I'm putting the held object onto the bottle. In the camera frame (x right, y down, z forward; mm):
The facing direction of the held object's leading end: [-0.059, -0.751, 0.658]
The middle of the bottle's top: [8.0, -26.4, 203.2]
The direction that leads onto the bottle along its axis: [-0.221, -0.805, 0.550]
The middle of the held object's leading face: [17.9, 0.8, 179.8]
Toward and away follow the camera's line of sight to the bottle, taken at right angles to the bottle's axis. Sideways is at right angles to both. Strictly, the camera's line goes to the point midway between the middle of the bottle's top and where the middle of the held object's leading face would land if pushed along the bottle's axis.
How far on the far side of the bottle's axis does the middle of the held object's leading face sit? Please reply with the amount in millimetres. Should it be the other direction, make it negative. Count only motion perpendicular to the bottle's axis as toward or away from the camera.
-3.4
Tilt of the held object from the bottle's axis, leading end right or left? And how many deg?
7.3° right
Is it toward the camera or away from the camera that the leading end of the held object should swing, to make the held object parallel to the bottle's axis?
toward
